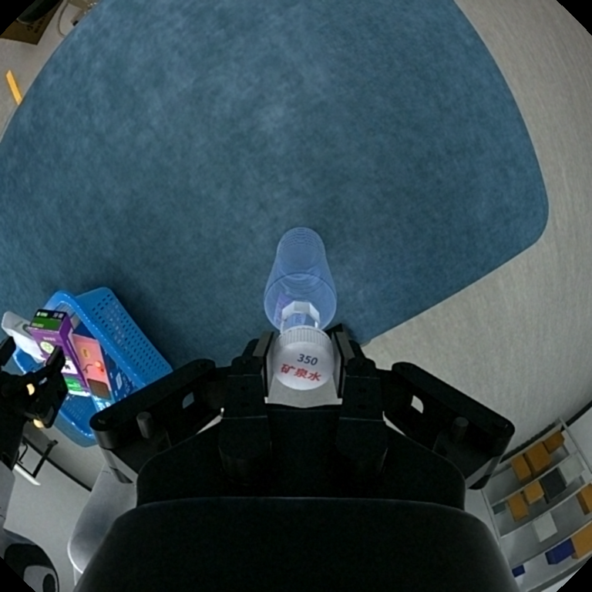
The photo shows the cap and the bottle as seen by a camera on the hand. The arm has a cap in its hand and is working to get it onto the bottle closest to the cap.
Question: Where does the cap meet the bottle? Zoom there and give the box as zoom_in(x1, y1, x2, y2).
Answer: zoom_in(250, 280, 360, 390)
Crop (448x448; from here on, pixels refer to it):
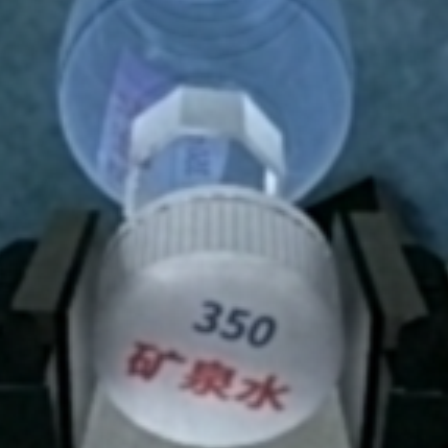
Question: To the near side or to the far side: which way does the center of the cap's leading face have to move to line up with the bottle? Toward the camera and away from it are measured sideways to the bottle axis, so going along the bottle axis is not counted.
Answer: far side
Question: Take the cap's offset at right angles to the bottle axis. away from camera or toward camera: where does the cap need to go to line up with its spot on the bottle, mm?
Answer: away from camera, 5.2 mm
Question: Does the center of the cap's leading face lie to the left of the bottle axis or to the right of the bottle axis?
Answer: right
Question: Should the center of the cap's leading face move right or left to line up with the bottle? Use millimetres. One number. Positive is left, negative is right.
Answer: +2.4
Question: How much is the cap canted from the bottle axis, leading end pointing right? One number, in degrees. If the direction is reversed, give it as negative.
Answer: 0
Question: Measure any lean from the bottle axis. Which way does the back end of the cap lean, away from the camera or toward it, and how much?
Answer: Toward the camera, 3 degrees.
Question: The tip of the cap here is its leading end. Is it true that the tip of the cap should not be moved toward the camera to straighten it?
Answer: No
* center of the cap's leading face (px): (218,284)
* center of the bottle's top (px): (203,195)
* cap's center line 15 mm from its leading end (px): (218,352)
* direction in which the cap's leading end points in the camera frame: [0.03, -0.42, 0.91]
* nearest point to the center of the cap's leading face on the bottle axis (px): (201,312)
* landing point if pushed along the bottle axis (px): (218,169)
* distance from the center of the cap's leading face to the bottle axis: 5.7 mm
